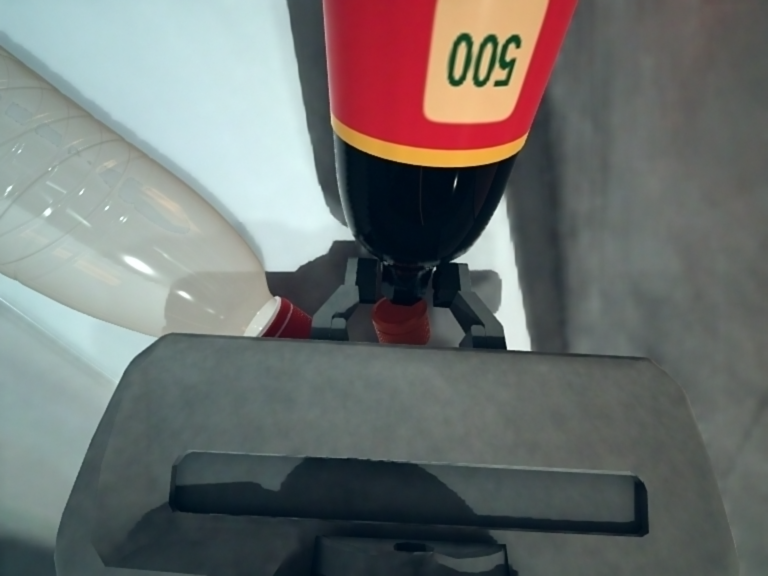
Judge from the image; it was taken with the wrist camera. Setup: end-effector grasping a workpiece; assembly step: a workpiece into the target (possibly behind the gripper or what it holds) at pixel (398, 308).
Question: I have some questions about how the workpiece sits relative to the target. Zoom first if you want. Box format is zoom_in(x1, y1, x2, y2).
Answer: zoom_in(250, 90, 530, 370)
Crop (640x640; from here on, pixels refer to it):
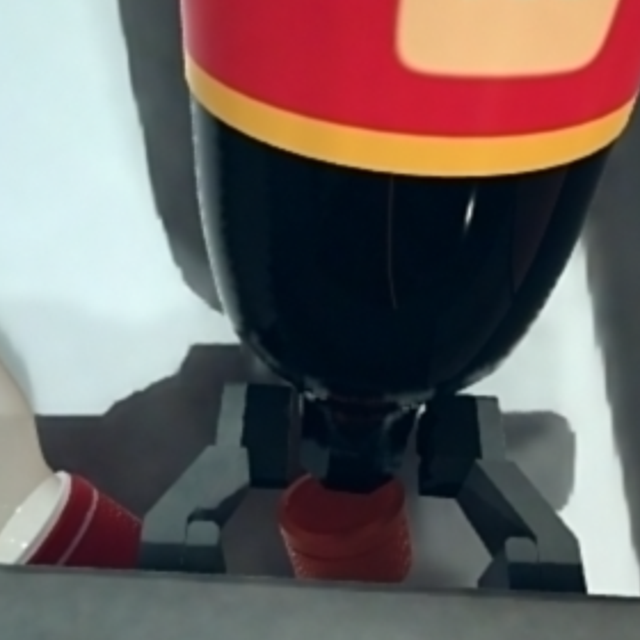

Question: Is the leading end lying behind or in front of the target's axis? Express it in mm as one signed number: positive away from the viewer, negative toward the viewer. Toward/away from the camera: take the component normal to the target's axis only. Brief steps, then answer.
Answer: Leading end at [350, 454], target at [339, 498]
Gap along the axis ≈ 6.2 mm
Pushed straight in, it lands at [355, 475]
Its miss has a component of 19.5 px away from the viewer
Scale that way ≈ 2.45 px/mm
Offset = 19.5 / 2.45 = 8.0 mm
Answer: +8.0

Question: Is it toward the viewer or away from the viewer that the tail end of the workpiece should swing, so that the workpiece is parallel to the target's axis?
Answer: Away

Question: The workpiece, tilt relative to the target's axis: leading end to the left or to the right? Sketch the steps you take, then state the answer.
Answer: Leading end at [350, 454]
50 mm back along its center line: [376, 272]
If it were straight, that would be at [308, 248]
The difference has a component of 58.6 px to the right
At about 5.24 px/mm, that's 58.6 / 5.24 = 11.2 mm
Its tail end leans asin(11.2 / 50) = 13° that way, so its leading end points to the left
Answer: Left

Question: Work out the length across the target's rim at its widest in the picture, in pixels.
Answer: 109

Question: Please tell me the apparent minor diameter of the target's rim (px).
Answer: 65

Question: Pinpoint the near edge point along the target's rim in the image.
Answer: [346, 533]
